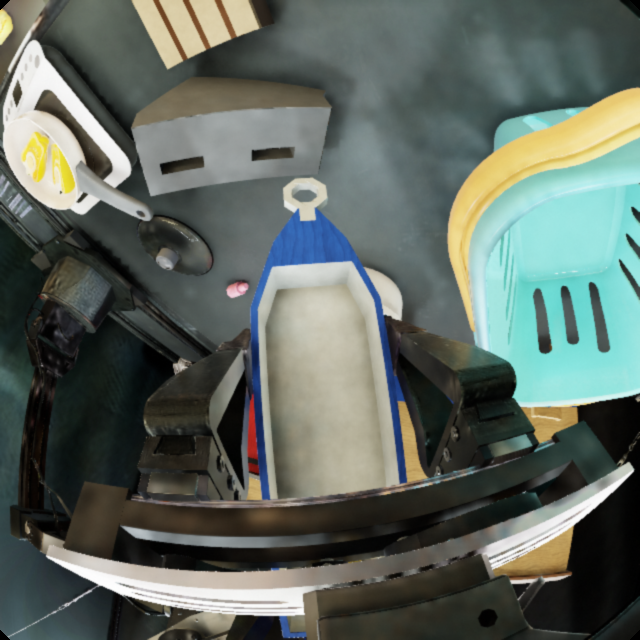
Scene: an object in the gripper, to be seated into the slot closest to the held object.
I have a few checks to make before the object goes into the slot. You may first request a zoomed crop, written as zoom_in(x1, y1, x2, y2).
zoom_in(160, 90, 390, 320)
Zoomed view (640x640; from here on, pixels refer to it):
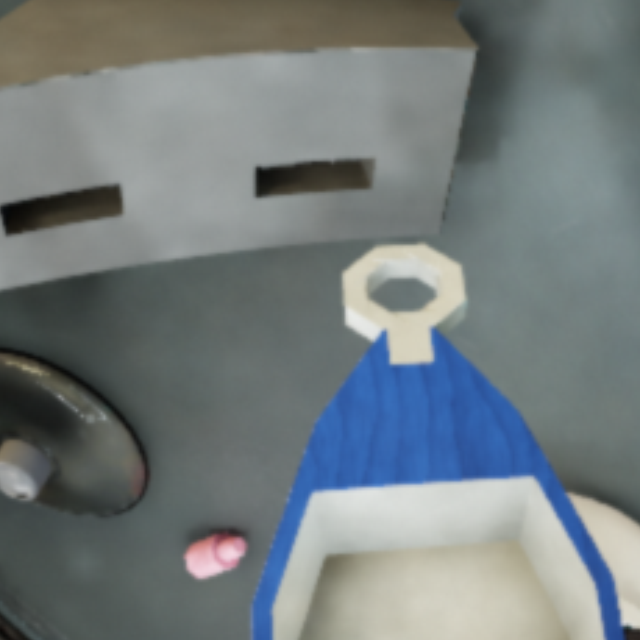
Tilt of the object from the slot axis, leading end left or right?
right
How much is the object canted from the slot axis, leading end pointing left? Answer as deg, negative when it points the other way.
-11
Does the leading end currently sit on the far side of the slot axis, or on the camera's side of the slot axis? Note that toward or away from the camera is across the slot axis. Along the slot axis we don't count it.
far side
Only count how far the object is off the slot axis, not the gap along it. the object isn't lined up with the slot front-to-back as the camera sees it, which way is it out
back, away from the camera
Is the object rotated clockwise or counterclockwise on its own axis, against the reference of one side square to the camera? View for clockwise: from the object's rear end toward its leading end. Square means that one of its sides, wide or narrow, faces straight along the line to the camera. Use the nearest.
clockwise
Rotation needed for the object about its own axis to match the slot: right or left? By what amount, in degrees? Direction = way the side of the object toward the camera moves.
8° right
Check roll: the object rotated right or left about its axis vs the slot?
left
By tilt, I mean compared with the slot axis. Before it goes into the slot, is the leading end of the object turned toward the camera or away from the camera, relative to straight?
toward
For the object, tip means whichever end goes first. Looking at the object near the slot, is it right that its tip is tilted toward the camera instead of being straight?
Yes
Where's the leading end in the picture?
[400, 254]
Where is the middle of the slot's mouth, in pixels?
[315, 177]
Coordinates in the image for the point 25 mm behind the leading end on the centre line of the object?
[408, 337]
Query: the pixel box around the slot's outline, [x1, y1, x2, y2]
[254, 157, 375, 197]
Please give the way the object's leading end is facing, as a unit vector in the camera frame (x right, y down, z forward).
[-0.10, -0.93, 0.34]
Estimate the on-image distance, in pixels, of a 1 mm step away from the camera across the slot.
3.4
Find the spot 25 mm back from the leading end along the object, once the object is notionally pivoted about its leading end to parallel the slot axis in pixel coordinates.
[430, 329]
